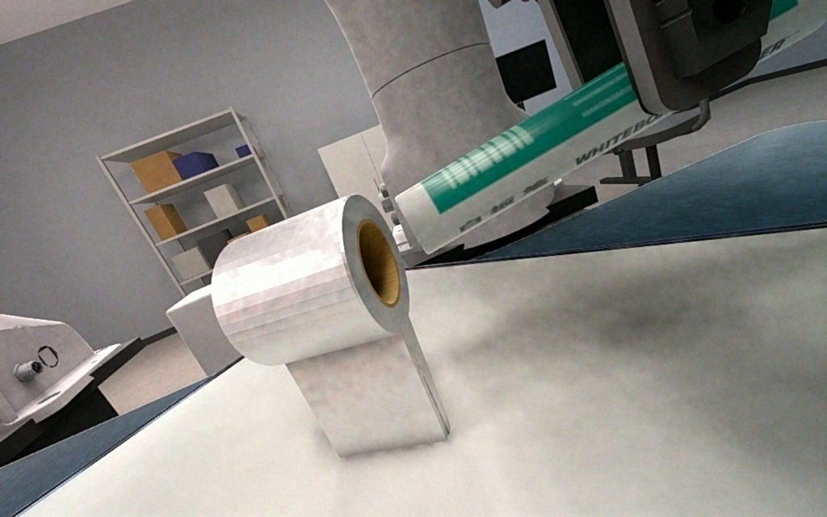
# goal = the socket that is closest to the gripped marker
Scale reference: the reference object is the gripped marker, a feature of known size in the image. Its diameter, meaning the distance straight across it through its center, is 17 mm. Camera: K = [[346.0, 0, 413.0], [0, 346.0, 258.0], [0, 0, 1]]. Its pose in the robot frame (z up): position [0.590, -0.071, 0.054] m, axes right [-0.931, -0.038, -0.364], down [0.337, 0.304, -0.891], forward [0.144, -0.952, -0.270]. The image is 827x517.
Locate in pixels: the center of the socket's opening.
(380, 262)

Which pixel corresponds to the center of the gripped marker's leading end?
(411, 226)

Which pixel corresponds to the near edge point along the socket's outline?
(364, 269)

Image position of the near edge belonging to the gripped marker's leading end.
(408, 224)

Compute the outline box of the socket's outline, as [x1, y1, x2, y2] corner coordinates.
[359, 222, 398, 303]

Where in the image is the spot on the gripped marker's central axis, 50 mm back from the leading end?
(586, 123)

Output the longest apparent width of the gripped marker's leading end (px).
66 px

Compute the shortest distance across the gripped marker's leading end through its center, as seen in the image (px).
3 px

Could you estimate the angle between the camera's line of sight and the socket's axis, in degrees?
68.9°

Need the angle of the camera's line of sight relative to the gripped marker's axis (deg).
87.7°

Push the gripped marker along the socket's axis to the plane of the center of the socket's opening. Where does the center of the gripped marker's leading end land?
(386, 235)

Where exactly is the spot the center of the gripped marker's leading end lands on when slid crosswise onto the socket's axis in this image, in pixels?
(408, 253)

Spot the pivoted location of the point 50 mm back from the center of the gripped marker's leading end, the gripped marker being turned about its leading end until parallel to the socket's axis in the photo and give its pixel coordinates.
(620, 153)

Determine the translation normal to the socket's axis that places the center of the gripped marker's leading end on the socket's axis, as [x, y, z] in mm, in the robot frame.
[1.6, 11.5, -3.5]

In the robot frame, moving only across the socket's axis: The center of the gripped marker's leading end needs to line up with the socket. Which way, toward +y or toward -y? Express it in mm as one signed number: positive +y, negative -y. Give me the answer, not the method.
11.5

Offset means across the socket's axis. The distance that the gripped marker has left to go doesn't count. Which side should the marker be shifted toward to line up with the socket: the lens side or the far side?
the lens side

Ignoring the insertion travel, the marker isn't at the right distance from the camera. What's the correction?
Bring it closer to the camera.

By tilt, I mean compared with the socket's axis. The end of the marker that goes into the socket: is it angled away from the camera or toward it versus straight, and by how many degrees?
Toward the camera, 11.7°

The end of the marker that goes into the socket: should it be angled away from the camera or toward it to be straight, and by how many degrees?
Away from the camera, 11.7°

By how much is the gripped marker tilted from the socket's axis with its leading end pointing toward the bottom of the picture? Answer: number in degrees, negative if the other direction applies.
11.7

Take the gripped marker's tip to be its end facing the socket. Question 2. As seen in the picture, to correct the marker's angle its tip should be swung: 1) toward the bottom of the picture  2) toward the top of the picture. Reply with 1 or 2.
2

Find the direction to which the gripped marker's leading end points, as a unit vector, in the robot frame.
[0.98, 0.11, -0.15]

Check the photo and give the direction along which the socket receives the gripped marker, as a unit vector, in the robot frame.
[0.99, -0.13, 0.00]

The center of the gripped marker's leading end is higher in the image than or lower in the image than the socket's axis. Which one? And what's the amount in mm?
higher, 6.0 mm

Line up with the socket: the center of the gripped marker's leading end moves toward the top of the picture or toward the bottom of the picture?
down

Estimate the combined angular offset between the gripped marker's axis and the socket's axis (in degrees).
16.5°

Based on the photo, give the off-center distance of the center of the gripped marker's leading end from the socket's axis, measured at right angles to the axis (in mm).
12.1 mm
